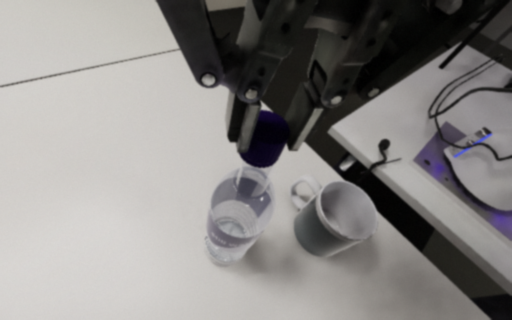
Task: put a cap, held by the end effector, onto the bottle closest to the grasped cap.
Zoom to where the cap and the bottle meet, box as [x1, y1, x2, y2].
[200, 110, 330, 240]
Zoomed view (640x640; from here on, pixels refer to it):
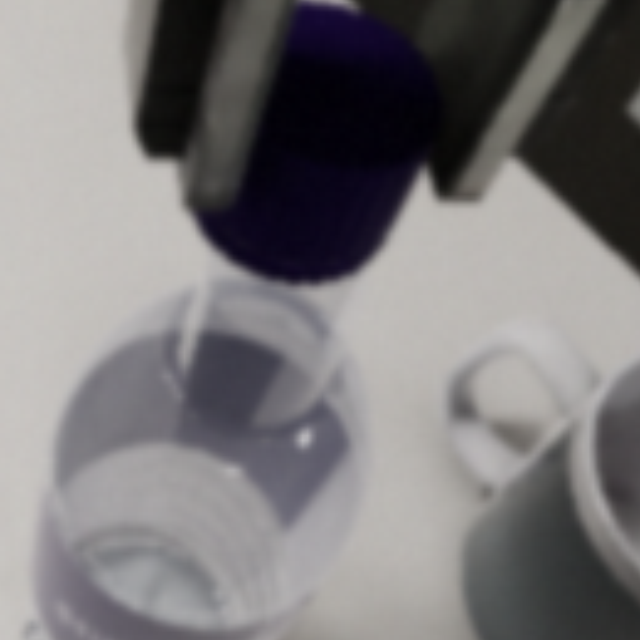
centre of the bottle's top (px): (256, 352)
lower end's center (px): (287, 200)
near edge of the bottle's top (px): (224, 432)
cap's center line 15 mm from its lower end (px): (314, 131)
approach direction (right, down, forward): [-0.22, 0.56, 0.80]
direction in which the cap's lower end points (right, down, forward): [-0.23, 0.58, 0.79]
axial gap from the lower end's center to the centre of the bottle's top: 3.44 cm
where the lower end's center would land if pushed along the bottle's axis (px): (240, 323)
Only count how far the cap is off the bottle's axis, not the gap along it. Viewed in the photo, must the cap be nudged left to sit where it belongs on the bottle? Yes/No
No
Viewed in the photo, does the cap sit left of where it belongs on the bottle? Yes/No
Yes
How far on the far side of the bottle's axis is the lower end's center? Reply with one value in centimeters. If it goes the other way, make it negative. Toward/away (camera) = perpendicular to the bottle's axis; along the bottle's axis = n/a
+0.40
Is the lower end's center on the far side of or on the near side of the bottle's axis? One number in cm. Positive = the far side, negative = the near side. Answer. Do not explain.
+0.40
